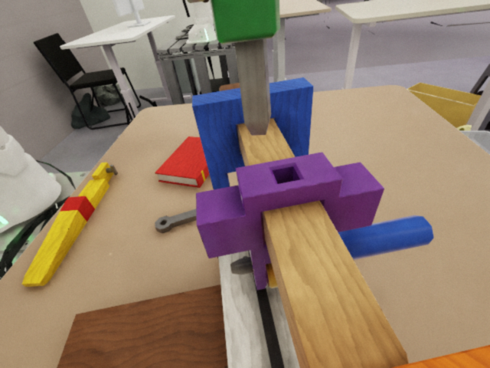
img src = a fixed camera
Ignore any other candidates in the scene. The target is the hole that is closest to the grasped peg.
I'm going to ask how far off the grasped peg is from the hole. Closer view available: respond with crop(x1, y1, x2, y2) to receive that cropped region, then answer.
crop(110, 0, 330, 220)
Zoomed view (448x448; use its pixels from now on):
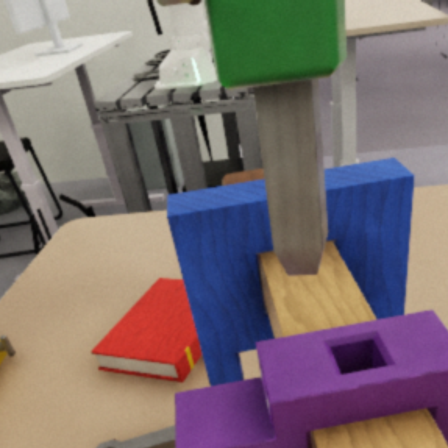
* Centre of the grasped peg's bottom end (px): [304, 270]
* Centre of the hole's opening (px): [358, 352]
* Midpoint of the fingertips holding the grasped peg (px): [283, 0]
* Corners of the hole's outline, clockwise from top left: [327, 342], [374, 333], [391, 363], [339, 372]
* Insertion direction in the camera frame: [0.11, 0.75, 0.65]
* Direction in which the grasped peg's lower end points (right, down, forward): [0.12, 0.83, 0.55]
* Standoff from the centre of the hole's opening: 16.1 mm
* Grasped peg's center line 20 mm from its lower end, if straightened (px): [294, 145]
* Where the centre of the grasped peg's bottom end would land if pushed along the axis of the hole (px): [310, 345]

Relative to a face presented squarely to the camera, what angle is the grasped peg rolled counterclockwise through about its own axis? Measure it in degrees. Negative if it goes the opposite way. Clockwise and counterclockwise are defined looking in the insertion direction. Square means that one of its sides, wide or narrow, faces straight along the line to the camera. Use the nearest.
-10

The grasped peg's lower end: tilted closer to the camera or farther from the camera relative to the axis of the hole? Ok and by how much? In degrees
7° closer

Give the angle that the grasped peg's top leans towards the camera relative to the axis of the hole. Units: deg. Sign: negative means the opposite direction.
-7

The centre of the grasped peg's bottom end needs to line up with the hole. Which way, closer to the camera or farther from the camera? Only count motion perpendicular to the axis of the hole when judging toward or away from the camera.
Closer

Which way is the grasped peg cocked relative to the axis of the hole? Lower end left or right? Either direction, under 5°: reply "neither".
neither

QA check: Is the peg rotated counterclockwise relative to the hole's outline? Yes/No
No

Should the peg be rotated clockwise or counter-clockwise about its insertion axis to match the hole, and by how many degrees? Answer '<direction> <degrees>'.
counter-clockwise 19
